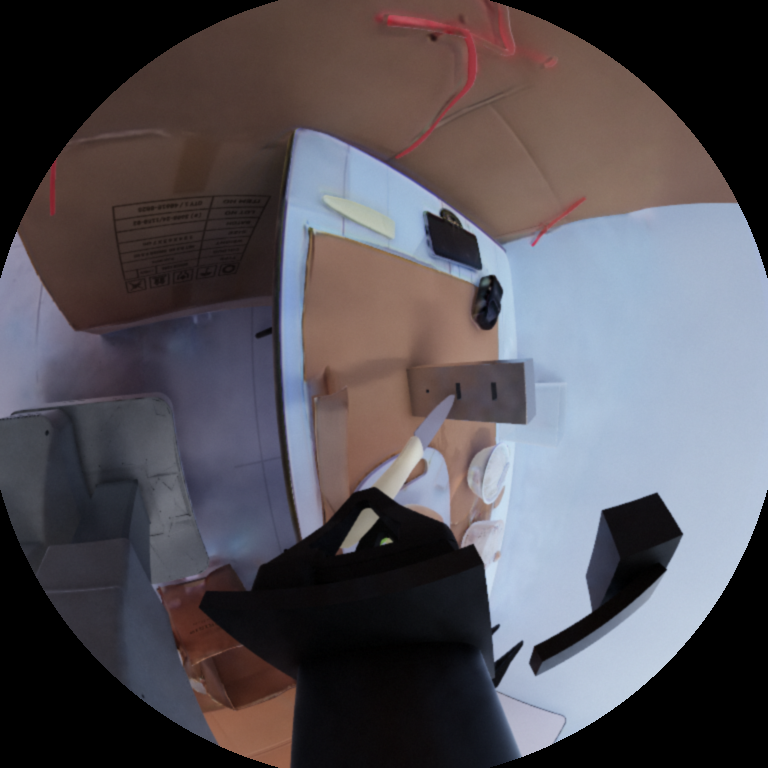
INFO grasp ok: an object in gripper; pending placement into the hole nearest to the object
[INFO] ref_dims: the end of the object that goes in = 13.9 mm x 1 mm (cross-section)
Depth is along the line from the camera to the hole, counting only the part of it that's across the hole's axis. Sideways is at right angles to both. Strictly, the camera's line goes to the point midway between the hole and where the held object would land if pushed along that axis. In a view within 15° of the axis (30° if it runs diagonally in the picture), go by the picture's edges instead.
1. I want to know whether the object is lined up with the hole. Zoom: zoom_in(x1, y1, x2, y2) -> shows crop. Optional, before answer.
zoom_in(410, 360, 510, 460)
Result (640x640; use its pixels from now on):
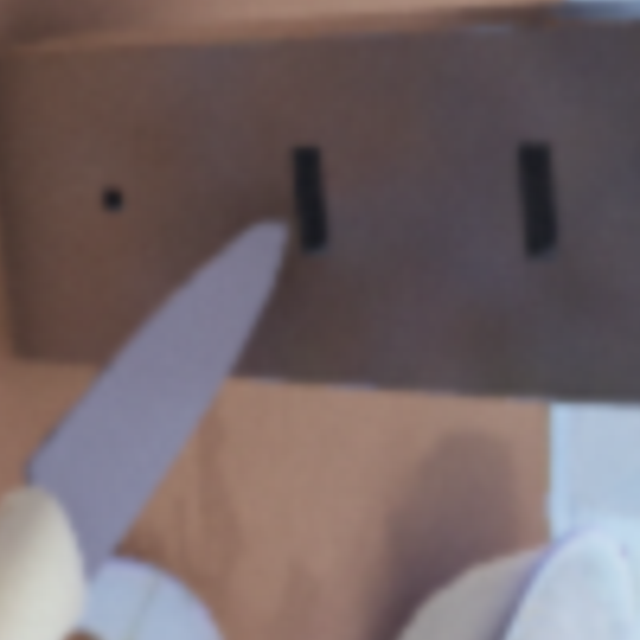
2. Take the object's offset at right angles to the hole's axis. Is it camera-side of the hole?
No.
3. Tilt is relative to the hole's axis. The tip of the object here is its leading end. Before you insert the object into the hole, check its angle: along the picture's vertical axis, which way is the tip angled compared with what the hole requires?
Up
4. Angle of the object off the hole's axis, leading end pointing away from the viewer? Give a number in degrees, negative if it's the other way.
+10
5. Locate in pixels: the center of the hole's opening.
x=310, y=201
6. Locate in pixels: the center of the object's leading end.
x=283, y=227
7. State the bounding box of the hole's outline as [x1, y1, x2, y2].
[290, 146, 330, 256]
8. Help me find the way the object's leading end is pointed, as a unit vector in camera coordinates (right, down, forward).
[0.49, -0.34, 0.80]
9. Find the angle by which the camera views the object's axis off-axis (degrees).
28°
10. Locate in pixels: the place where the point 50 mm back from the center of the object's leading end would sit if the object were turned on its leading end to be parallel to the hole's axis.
x=105, y=303
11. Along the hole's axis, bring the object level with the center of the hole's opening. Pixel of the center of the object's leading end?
x=299, y=221
